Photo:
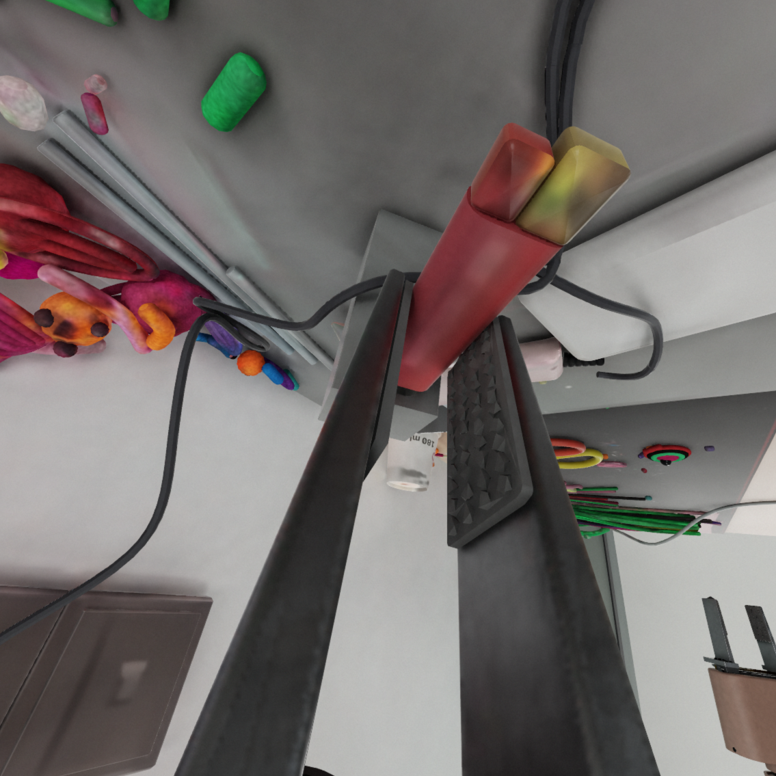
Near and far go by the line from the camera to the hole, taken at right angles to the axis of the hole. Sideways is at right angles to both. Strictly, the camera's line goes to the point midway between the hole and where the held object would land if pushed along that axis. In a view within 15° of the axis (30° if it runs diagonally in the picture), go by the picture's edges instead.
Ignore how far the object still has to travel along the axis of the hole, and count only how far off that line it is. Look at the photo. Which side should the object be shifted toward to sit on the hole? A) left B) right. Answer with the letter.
A
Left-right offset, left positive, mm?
-3.4 mm
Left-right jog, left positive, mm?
3.4 mm
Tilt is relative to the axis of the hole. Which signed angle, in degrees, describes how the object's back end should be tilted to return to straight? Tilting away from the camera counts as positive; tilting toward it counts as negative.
-3°
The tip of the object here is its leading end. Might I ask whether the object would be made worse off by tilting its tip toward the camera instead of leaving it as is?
Yes
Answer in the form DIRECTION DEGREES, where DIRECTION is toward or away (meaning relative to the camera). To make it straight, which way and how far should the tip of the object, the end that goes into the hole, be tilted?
away 3
